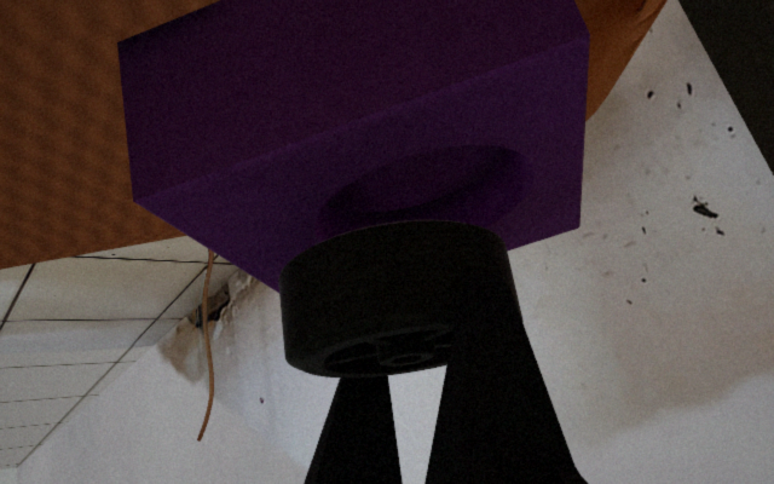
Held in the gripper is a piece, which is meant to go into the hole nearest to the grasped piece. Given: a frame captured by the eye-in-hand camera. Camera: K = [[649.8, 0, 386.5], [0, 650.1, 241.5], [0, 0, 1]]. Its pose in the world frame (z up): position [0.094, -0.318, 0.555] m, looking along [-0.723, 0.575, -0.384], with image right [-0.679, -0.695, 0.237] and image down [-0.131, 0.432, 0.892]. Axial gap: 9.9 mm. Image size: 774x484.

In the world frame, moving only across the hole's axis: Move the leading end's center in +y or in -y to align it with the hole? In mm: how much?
-y, 3.6 mm
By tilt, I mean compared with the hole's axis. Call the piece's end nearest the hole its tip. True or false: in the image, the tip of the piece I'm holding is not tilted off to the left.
True
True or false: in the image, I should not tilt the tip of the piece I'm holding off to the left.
False
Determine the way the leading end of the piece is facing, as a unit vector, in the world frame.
[-0.05, -0.08, -1.00]
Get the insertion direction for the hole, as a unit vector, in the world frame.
[0.00, 0.00, -1.00]
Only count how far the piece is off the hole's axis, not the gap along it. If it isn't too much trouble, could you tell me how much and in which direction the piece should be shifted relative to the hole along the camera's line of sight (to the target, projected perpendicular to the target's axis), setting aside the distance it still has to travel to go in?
5.6 mm away from the camera
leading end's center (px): (391, 256)
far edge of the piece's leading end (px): (402, 286)
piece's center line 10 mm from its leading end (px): (399, 309)
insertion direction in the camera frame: [-0.24, -0.89, 0.38]
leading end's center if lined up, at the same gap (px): (438, 254)
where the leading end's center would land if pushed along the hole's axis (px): (378, 209)
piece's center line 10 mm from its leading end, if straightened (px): (404, 307)
